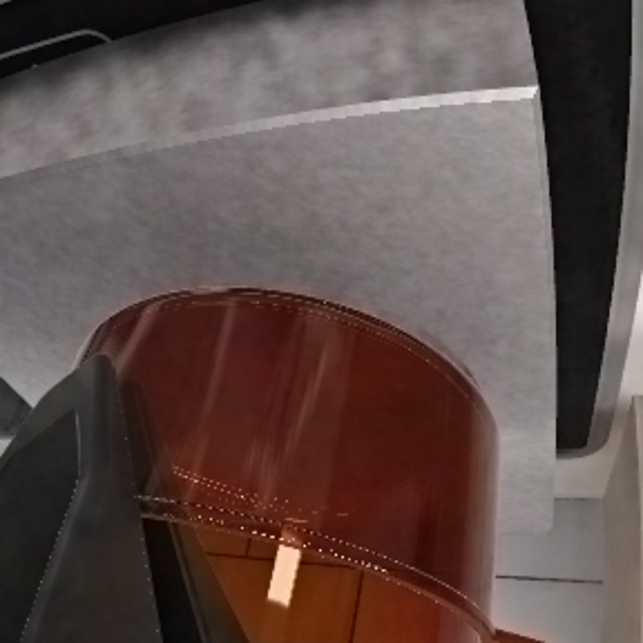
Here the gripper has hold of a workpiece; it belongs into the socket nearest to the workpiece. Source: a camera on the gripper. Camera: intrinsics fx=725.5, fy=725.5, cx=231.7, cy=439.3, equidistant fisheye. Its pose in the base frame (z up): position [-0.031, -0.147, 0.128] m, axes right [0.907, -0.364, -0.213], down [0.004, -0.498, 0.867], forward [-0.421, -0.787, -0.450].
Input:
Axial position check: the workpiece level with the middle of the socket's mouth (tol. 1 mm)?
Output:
No

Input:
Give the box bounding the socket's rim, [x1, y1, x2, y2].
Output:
[109, 282, 485, 492]

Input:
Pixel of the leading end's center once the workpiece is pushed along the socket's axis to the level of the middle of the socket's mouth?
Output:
[299, 355]

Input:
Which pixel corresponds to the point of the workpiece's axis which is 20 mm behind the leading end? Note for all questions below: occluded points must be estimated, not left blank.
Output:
[262, 515]

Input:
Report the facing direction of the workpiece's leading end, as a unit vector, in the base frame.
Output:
[0.03, 0.00, -1.00]

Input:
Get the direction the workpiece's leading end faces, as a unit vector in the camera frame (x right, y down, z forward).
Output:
[0.24, -0.87, 0.44]

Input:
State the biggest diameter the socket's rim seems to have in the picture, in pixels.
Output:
381

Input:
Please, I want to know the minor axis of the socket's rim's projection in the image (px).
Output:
199

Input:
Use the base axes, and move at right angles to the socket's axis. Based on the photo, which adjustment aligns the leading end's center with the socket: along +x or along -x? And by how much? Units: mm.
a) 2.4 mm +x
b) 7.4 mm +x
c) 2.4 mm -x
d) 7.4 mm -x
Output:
d

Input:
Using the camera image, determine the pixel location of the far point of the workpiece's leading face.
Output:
[270, 496]

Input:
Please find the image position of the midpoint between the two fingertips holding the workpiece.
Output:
[91, 392]

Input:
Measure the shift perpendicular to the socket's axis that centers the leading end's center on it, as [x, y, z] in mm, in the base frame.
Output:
[-7.4, -19.7, 0.0]

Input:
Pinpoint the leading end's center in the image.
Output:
[286, 418]

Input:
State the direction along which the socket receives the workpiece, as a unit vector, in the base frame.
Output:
[0.00, 0.00, -1.00]

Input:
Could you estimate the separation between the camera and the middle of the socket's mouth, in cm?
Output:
16.2 cm

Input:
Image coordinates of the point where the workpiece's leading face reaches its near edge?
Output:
[311, 288]

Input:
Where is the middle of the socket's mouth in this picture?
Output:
[293, 408]

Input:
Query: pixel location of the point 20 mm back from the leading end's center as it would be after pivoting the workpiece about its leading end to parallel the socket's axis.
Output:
[265, 515]

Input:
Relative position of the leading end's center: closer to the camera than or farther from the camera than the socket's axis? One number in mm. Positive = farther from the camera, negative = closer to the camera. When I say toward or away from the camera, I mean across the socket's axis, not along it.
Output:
-21.0

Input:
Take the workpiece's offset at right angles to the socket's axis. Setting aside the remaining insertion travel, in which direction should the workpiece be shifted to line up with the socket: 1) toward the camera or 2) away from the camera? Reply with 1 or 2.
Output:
2

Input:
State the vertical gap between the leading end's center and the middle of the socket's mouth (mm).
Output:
14.6

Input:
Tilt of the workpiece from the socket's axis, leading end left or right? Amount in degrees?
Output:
1° right
